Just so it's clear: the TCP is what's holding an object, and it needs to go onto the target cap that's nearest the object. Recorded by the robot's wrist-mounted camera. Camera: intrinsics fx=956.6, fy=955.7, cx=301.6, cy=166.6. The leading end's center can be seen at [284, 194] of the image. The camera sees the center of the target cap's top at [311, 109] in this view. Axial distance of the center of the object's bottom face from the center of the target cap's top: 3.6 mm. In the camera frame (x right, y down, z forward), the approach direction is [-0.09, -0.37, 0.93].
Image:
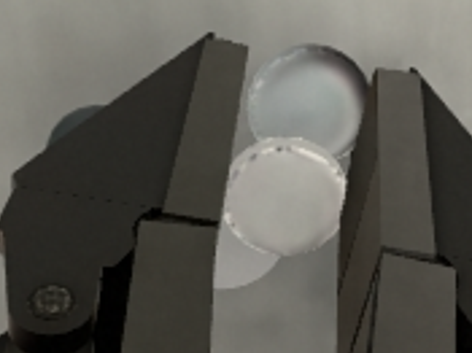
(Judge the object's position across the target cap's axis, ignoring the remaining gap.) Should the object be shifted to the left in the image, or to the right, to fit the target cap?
It should be shifted to the right.
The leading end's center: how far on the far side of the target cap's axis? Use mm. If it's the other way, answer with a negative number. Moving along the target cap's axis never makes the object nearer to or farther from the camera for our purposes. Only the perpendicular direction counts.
11.0
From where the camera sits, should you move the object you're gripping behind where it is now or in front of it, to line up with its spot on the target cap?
In front
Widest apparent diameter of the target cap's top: 128 px
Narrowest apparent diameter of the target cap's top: 120 px
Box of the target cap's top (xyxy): [248, 47, 374, 168]
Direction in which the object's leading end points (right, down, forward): [-0.04, -0.42, 0.91]
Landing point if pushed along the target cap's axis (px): [283, 185]
